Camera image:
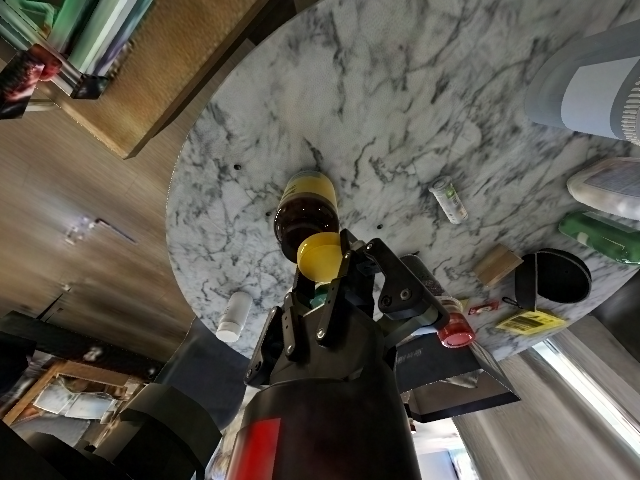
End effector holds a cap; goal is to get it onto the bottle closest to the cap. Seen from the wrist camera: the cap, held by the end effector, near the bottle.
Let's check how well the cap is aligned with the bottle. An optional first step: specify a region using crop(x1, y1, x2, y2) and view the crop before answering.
crop(270, 160, 430, 320)
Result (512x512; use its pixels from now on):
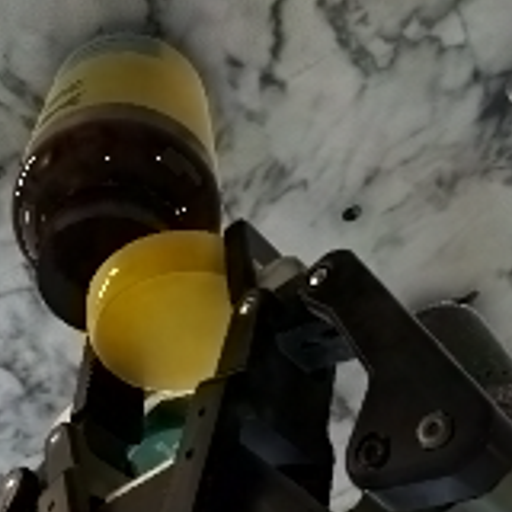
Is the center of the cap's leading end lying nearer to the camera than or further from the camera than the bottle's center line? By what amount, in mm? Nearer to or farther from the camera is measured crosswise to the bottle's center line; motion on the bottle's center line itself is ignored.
Nearer, 1.7 mm
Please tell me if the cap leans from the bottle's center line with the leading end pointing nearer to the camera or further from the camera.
Nearer
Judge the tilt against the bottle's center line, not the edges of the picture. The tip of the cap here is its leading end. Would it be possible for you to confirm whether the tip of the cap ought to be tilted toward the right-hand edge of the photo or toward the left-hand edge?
It ought to be tilted toward the right-hand edge.
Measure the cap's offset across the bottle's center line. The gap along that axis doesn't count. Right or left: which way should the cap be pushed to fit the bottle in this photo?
It should be pushed to the left.
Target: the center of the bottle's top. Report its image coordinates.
(110,280)
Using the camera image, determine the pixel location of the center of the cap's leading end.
(178,301)
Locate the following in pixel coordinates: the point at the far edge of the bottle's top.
(111,338)
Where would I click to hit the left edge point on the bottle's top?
(34,278)
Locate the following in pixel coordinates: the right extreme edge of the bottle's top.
(186,283)
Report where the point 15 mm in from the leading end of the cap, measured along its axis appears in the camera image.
(183,337)
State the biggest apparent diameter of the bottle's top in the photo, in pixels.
151 px
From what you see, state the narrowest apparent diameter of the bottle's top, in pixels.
120 px
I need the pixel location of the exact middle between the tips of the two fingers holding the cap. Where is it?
(180,290)
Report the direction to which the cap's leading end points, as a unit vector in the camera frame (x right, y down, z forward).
[-0.07, -0.64, 0.77]
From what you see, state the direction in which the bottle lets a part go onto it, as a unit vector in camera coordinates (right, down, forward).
[0.00, -0.56, 0.83]
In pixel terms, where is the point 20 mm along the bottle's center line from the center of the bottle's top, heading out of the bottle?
(106,320)
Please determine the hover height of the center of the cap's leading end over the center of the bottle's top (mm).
12.0 mm
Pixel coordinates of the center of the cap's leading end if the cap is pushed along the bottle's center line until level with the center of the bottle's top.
(177,278)
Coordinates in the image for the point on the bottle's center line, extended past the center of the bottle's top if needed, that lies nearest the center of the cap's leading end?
(108,303)
